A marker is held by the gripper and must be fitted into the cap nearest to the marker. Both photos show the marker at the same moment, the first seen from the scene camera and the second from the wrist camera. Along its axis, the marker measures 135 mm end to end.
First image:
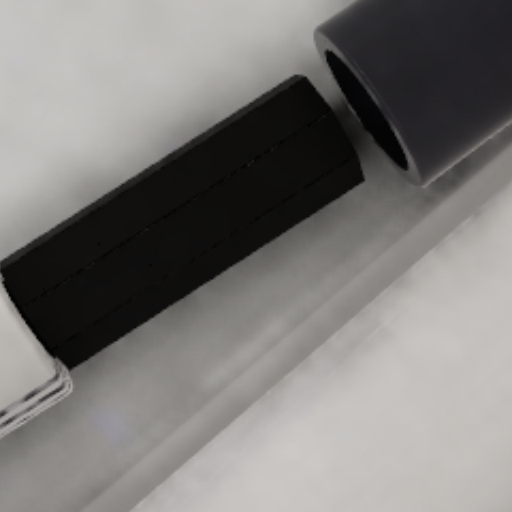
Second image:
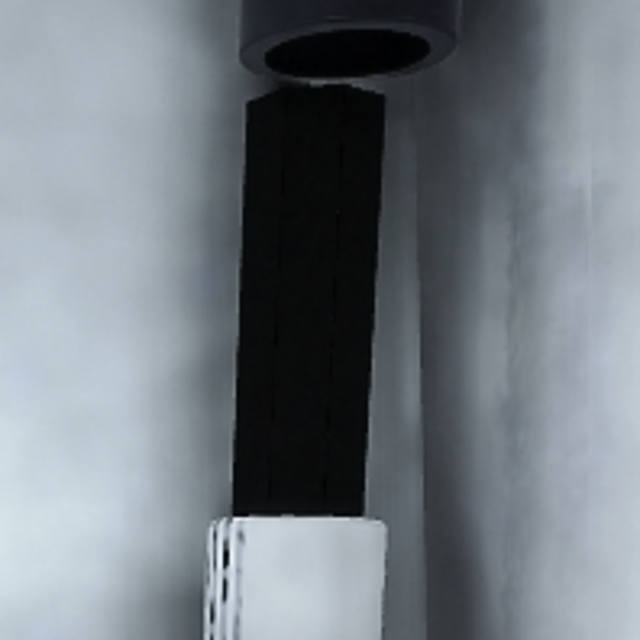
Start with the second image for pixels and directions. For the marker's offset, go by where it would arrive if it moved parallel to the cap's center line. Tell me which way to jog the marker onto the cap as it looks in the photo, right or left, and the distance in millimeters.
Right, 3 millimeters
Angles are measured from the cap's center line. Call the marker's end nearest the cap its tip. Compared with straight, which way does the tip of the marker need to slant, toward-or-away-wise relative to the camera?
Toward the camera
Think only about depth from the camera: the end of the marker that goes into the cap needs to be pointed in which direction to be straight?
Toward the camera
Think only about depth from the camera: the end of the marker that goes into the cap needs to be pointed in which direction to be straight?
Toward the camera
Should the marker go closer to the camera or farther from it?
Closer
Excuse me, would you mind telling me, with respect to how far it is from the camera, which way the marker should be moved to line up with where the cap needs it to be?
Nearer the camera
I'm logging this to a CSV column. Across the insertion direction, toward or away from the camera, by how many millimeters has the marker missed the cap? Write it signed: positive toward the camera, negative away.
-3
